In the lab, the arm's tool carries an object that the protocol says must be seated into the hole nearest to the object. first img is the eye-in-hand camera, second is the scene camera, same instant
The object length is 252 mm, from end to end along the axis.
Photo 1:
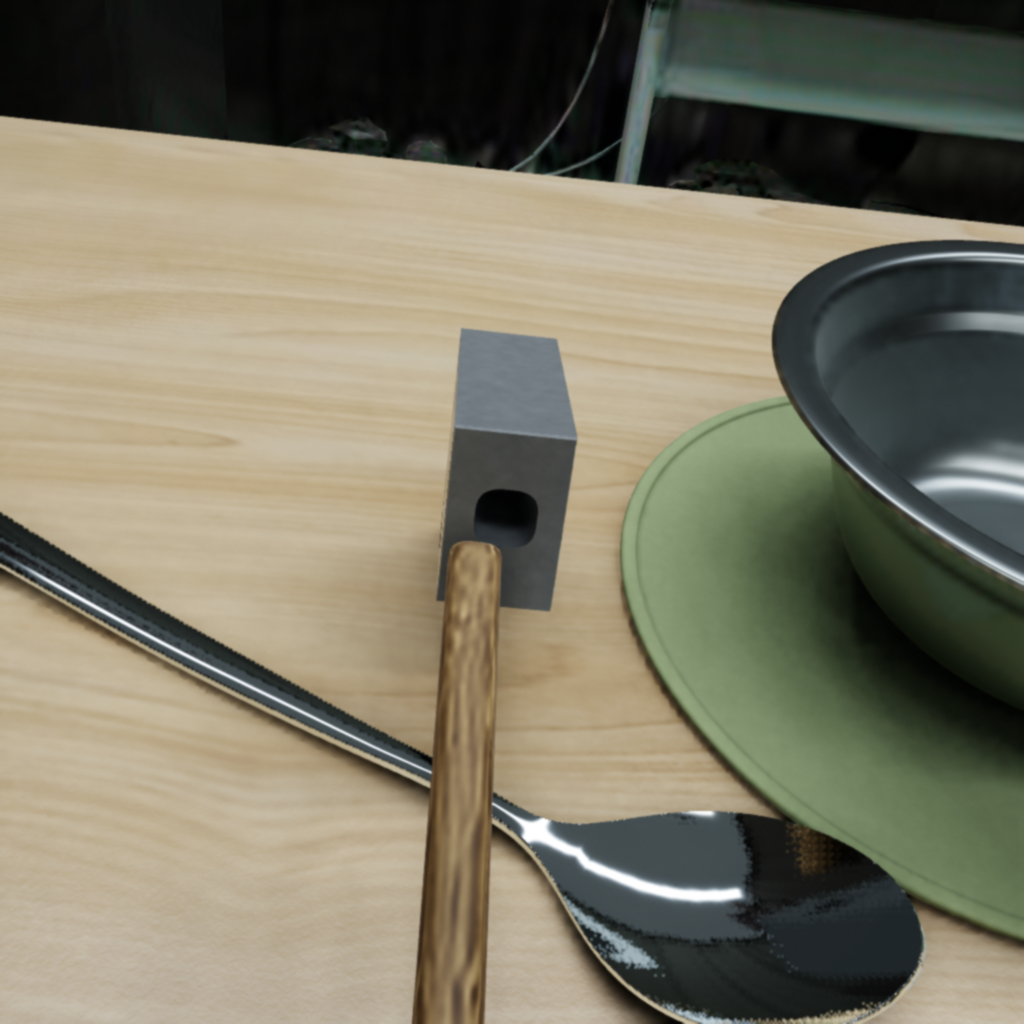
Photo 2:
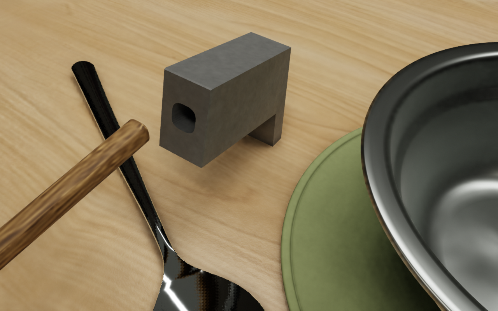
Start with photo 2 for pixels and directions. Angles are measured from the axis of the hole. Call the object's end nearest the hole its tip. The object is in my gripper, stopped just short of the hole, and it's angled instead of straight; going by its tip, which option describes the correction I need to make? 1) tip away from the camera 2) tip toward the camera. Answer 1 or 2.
1

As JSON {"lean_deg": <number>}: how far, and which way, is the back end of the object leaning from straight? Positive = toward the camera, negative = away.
{"lean_deg": -11}

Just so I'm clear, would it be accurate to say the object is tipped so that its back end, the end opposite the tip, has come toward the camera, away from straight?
No

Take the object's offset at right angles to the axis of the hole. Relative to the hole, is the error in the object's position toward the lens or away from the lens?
Away from the lens

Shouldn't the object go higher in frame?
No

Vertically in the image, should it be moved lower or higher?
Lower

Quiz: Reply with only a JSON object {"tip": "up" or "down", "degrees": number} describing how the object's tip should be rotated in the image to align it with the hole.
{"tip": "down", "degrees": 11}

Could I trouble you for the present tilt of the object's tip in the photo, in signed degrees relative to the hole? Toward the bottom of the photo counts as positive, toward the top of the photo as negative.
-11°
